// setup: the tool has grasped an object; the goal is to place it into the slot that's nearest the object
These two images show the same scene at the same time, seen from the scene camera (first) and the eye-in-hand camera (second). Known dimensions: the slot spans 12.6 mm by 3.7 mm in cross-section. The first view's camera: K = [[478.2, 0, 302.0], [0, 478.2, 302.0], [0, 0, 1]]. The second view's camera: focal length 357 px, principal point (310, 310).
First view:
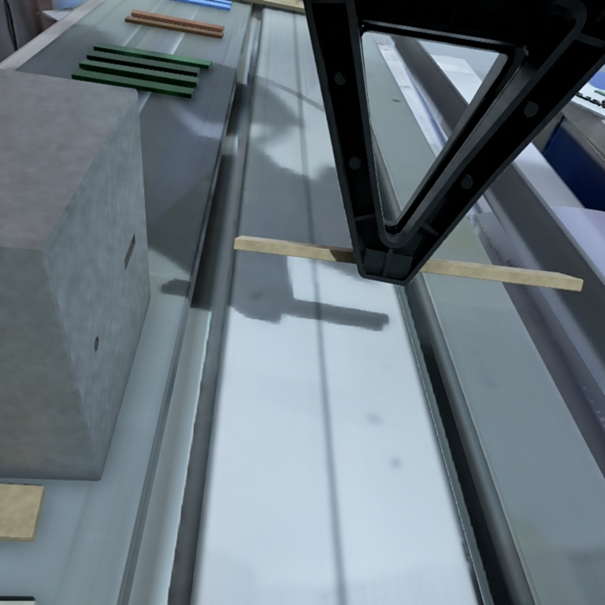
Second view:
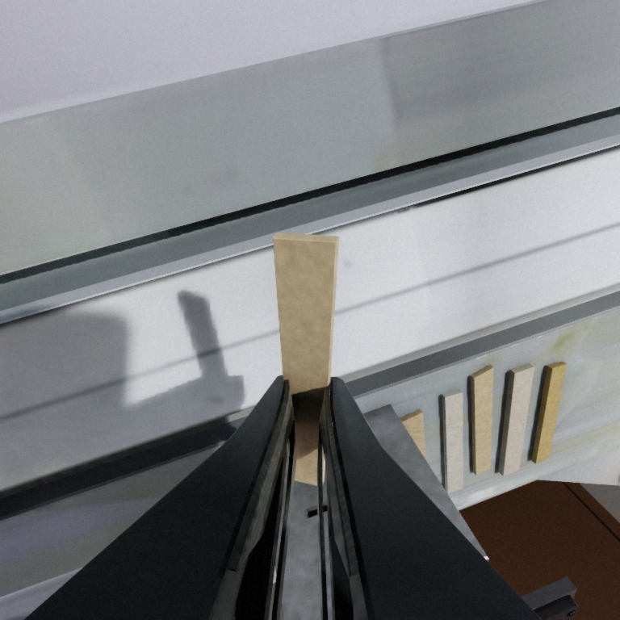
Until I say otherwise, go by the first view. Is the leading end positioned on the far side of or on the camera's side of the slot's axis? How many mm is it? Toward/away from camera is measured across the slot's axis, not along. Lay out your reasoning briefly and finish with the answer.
The first view: leading end at (236, 241), slot at (130, 251)
The second view: leading end at (307, 480), slot at (321, 508)
Let g be the gap along the axis, d the offset away from the first view's camera, and s the offset downward in the first view
s ≈ -5.7 mm
In the first view it looks 27.7 mm out along the axis: 0.98 g + 0.21 d = 27.7
In the second view it looks -1.4 mm across the axis (right is positive): -0.76 d + 0.65 s = -1.4
Solving: g = 28.9 mm, d = -3.0 mm
=> Camera's side, 3.0 mm

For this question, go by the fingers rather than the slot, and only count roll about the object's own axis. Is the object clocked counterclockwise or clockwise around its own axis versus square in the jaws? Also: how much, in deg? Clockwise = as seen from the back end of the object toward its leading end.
Clockwise, 14°

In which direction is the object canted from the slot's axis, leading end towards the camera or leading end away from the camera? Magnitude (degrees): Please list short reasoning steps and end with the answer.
If it were straight, the object would be seen about 90° from end-on
It's seen about 77° from end-on
Its back end leans 90 - 77 = 13° towards the camera, so its leading end points away from the camera
=> Away, 13°

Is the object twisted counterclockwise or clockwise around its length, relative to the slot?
Clockwise

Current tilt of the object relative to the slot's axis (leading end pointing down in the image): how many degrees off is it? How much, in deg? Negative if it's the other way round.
-1

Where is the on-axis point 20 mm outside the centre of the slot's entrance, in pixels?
(202, 258)

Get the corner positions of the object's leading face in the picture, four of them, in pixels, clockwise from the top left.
(231, 237), (241, 235), (240, 245), (230, 248)

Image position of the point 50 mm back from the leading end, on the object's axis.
(415, 263)

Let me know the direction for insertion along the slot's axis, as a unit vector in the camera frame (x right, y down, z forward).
[-0.99, -0.09, -0.15]

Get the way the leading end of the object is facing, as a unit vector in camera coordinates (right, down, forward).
[-0.99, -0.13, 0.08]

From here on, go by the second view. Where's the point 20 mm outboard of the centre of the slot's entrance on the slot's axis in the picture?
(311, 478)

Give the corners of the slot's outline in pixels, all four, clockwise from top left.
(305, 509), (334, 498), (337, 506), (308, 518)

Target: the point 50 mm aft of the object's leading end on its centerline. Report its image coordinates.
(305, 378)

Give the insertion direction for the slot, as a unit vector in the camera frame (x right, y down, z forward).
[0.22, 0.83, 0.51]

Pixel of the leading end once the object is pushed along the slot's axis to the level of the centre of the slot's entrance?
(323, 524)

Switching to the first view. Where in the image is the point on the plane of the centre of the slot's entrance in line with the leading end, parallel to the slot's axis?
(129, 230)
